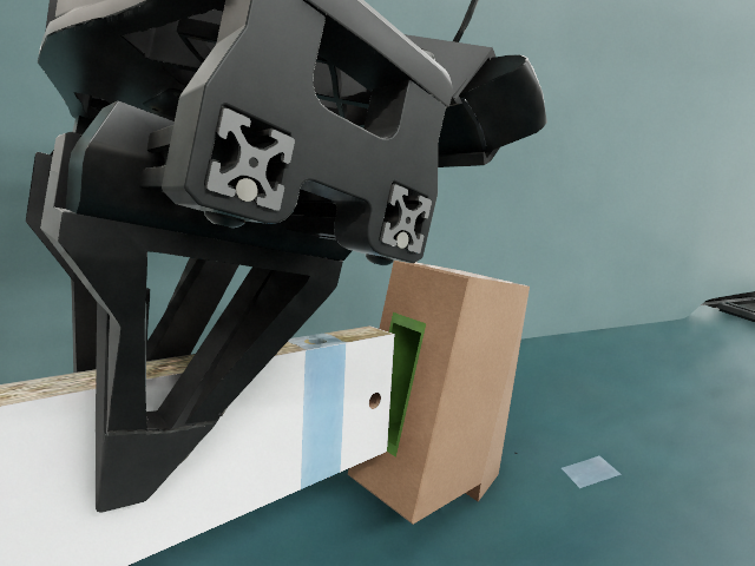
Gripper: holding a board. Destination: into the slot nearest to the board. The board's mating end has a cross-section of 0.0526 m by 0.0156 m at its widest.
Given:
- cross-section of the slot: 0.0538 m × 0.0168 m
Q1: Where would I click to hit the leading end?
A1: x=378, y=387
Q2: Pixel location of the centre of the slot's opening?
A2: x=394, y=383
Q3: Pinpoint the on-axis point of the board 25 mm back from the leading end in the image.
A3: x=332, y=401
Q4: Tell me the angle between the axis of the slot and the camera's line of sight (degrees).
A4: 40
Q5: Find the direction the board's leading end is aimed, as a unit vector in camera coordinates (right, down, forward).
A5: [0.74, -0.05, 0.67]
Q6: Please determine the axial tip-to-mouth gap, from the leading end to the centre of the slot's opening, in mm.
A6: 13.2
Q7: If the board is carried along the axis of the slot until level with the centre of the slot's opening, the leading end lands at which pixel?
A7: x=397, y=384
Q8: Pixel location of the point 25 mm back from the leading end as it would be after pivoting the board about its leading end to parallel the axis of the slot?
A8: x=336, y=395
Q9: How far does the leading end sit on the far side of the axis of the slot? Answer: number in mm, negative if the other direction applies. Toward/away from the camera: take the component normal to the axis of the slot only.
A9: -1.5
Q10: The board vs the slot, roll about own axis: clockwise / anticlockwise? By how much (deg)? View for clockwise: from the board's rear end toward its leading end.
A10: 4° anticlockwise
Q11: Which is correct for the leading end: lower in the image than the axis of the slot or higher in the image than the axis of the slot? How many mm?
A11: 0.8 mm lower
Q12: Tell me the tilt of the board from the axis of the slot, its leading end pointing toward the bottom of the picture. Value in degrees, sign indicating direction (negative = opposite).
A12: -5
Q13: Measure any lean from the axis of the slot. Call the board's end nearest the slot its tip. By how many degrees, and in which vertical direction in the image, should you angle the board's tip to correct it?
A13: 5° down
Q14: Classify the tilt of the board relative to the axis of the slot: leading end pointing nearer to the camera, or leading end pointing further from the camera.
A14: Nearer
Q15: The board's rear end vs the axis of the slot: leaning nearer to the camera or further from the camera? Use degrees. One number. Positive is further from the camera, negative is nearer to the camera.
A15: 8
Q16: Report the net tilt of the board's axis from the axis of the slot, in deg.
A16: 10
